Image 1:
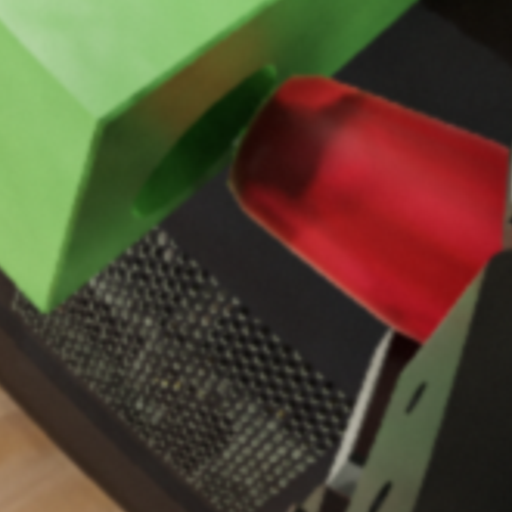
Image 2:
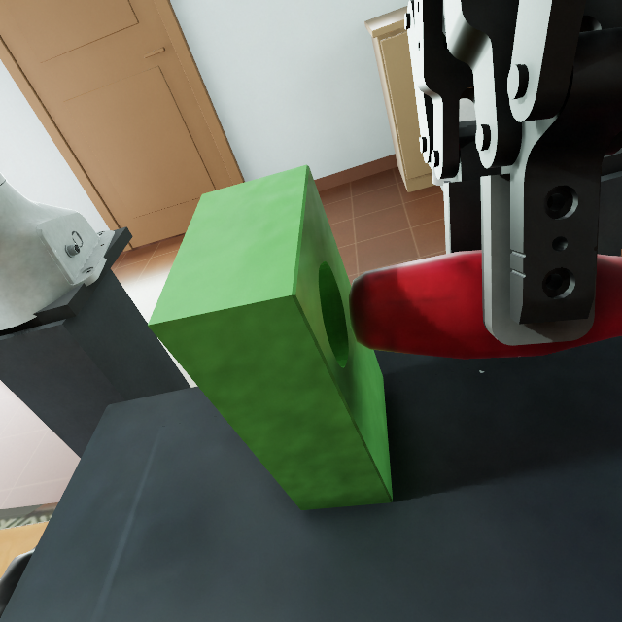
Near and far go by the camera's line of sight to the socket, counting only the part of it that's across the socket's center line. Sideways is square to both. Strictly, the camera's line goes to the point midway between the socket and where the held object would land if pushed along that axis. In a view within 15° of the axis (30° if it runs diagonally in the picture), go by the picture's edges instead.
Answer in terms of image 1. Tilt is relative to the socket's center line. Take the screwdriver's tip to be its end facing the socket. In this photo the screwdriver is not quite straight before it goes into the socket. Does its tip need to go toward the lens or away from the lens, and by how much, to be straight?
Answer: Away from the lens, 5°
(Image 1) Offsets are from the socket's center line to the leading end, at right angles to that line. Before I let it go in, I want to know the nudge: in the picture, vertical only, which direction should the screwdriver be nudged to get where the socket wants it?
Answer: Down
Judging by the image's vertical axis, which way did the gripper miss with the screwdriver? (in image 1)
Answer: Up
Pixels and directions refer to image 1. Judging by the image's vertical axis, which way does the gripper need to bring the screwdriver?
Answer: Down
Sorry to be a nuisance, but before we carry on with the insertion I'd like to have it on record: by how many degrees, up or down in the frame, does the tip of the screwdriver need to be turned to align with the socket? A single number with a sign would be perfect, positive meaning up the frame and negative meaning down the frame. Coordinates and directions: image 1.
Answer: +12°
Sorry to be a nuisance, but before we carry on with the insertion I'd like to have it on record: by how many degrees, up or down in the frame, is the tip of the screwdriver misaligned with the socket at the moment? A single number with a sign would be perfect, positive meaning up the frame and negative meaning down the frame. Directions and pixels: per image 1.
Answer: -12°
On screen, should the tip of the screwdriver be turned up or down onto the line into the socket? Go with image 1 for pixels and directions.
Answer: up
